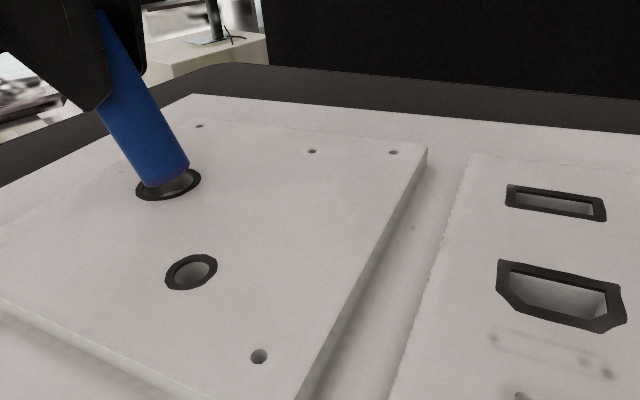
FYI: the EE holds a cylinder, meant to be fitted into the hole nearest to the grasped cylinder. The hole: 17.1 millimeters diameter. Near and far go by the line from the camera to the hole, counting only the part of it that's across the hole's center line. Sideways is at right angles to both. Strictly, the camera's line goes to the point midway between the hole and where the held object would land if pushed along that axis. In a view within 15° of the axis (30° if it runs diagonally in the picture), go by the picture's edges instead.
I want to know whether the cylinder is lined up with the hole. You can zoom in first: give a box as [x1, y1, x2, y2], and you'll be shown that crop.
[60, 50, 240, 230]
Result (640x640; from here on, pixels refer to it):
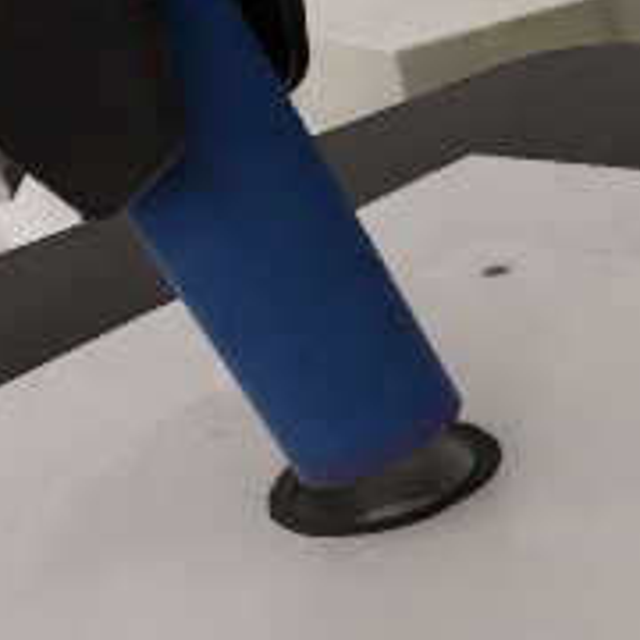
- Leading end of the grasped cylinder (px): (385, 442)
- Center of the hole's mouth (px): (384, 474)
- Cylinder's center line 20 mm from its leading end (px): (265, 247)
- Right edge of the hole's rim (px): (473, 450)
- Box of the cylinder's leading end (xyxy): [303, 396, 465, 491]
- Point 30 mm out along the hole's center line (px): (284, 174)
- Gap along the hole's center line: 5.2 mm
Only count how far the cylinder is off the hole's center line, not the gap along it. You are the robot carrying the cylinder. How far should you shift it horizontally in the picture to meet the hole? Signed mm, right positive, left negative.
-1.0 mm
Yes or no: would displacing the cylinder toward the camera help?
No
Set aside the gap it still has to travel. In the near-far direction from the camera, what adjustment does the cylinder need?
Move it farther from the camera.
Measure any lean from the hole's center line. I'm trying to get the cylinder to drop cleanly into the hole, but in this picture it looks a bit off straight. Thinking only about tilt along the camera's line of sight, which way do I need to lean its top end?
Toward the camera
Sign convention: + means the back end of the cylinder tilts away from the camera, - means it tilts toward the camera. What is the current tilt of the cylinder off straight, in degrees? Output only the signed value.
+9
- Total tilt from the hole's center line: 15°
